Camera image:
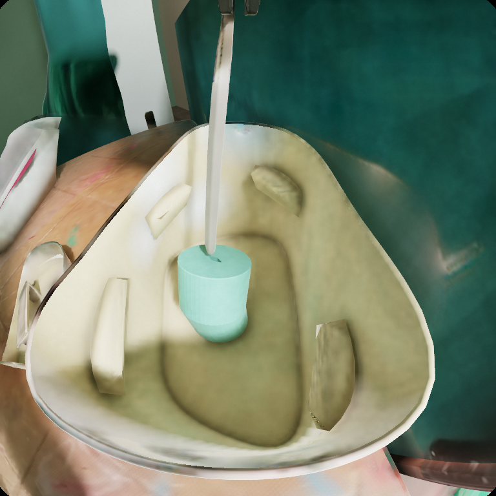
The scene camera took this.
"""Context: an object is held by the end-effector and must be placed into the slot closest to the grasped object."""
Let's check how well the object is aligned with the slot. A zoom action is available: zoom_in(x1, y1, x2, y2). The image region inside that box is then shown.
zoom_in(170, 180, 270, 280)
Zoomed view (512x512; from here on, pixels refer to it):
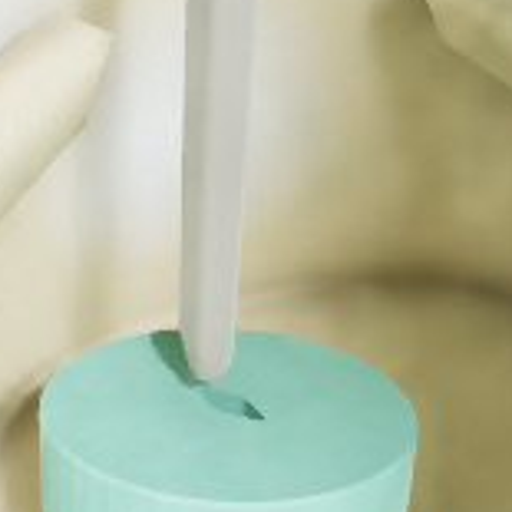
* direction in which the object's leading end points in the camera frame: [-0.10, 0.84, 0.53]
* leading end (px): [204, 376]
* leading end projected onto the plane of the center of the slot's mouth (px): [202, 408]
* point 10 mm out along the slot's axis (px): [234, 326]
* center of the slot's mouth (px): [229, 403]
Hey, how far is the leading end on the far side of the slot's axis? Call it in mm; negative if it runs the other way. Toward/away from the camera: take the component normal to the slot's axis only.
-1.7
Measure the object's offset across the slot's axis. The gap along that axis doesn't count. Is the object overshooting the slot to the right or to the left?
left
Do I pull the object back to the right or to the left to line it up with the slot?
right
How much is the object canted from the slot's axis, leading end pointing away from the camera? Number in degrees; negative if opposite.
8
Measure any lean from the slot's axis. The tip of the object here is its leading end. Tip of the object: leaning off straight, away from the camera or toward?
Away
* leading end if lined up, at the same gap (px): [231, 372]
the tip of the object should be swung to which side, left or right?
left
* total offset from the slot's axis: 3.6 mm
